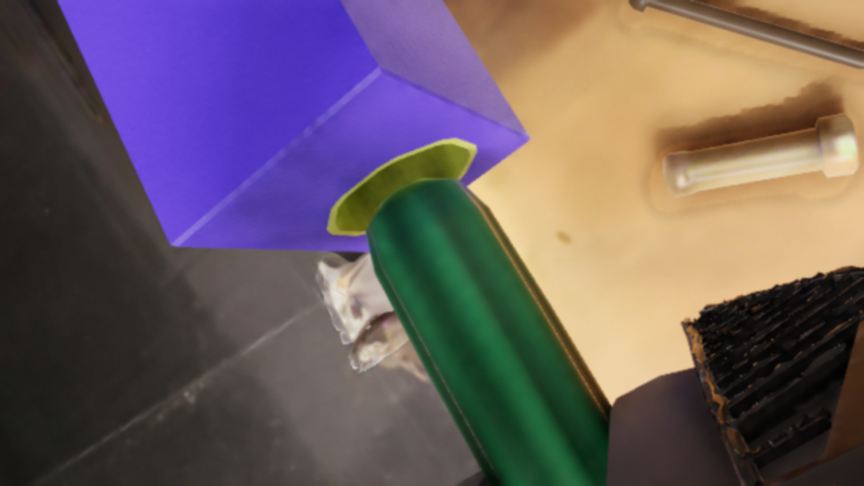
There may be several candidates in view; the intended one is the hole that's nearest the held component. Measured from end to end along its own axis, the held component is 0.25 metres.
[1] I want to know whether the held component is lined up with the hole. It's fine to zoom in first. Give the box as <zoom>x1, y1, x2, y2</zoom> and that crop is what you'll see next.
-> <zoom>110, 26, 570, 486</zoom>
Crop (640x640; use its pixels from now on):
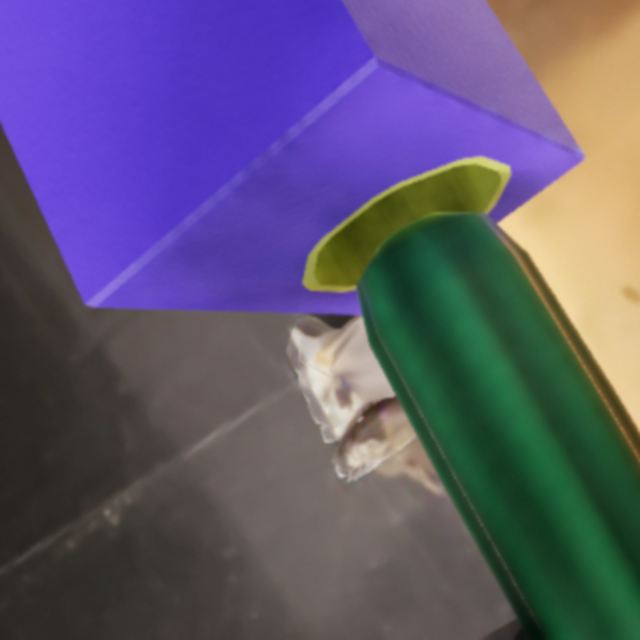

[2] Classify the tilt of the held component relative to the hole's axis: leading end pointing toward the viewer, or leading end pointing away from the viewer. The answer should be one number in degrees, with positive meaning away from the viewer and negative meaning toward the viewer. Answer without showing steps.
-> -6

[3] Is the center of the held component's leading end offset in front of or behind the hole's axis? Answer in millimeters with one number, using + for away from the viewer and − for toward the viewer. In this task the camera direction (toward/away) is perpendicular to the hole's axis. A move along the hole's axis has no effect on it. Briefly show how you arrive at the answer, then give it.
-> Leading end at [410, 233], hole at [408, 228]
Gap along the axis ≈ 1.3 mm
Pushed straight in, it lands at [405, 224]
Its miss has a component of 4.8 px toward the viewer
Scale that way ≈ 2.65 px/mm
Offset = 4.8 / 2.65 = 1.8 mm
Final answer: -1.8

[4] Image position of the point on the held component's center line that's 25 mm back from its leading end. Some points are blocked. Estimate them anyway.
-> [510, 405]

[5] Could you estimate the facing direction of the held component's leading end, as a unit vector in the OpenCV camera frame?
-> [-0.49, -0.86, 0.16]

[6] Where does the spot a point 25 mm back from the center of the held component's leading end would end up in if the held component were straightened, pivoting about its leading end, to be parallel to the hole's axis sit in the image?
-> [508, 403]

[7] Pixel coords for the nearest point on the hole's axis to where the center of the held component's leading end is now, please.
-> [413, 237]
